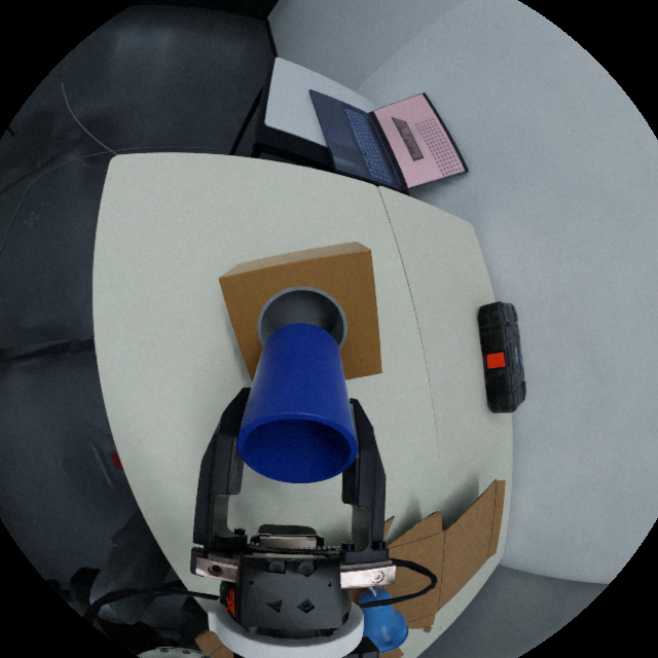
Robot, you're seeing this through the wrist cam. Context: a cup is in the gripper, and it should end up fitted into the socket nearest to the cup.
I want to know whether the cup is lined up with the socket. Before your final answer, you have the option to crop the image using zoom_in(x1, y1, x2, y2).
zoom_in(160, 250, 420, 510)
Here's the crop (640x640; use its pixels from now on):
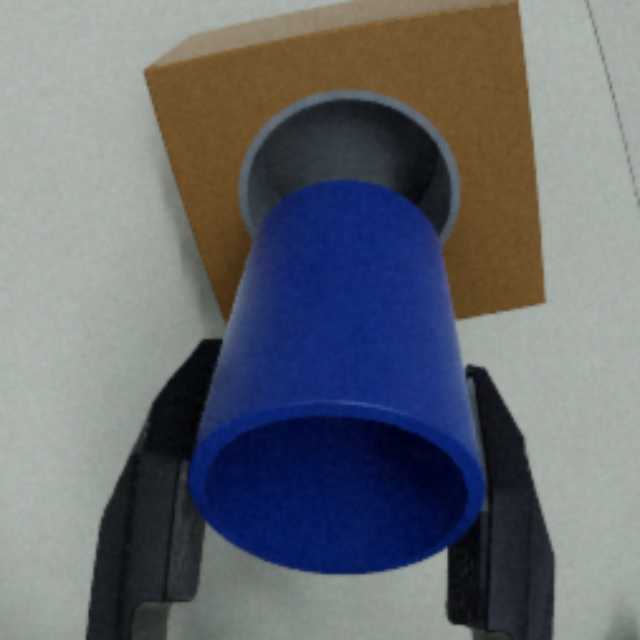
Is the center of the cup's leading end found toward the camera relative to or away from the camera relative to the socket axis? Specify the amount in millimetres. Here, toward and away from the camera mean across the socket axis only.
away, 15 mm
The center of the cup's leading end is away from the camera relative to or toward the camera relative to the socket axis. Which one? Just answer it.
away
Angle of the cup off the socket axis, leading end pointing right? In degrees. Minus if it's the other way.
1
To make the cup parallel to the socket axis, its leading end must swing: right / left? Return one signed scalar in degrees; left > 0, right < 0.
1
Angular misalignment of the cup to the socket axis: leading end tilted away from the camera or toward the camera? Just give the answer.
toward
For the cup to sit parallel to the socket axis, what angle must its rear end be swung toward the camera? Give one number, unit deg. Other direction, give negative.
2
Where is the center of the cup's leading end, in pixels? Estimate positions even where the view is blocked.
[346, 267]
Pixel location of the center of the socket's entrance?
[349, 198]
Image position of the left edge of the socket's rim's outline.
[247, 195]
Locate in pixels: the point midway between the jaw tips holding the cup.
[341, 357]
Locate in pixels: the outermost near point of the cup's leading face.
[349, 179]
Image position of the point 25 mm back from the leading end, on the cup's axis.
[343, 327]
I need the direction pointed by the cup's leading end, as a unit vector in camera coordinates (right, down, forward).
[-0.06, -0.45, 0.89]
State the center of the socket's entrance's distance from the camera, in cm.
16.8 cm
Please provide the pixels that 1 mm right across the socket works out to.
3.8
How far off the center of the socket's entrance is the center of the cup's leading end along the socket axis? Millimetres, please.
10 mm
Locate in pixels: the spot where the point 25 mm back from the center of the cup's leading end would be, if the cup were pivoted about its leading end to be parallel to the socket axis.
[345, 324]
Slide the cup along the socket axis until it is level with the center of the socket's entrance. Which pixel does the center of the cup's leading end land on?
[347, 249]
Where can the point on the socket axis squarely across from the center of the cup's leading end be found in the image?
[348, 214]
